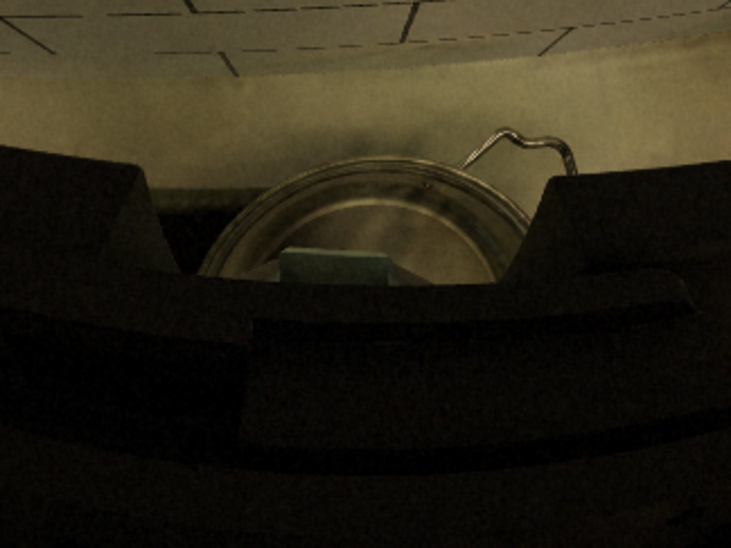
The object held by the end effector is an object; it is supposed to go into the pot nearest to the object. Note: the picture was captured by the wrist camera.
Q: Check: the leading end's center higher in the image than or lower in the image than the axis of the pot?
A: Higher
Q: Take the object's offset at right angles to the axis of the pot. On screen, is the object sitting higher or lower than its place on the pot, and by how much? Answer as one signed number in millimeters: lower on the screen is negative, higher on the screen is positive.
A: +14 mm
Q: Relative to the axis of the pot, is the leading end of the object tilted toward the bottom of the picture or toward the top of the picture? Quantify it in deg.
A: Hard to tell from this view: somewhere between 8° up and 21° down. A closer look or another angle would help.
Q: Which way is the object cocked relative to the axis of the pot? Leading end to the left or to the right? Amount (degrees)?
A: Can't tell exactly from this view: probably between 21° left and 9° right. I'd look again from closer, or from another side.
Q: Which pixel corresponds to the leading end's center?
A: [333, 295]
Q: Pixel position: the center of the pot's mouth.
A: [381, 340]
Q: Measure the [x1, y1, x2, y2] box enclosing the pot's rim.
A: [193, 161, 564, 502]
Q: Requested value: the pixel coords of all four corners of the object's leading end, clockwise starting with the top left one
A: [286, 246], [384, 250], [380, 342], [281, 337]
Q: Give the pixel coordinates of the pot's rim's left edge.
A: [192, 335]
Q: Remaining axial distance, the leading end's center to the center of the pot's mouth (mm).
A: Can't tell exactly from nearly end-on: about 1 to 20 mm. A look from the side would settle it.
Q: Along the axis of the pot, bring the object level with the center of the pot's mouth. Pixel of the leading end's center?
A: [333, 292]
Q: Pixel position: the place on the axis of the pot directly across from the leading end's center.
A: [383, 346]
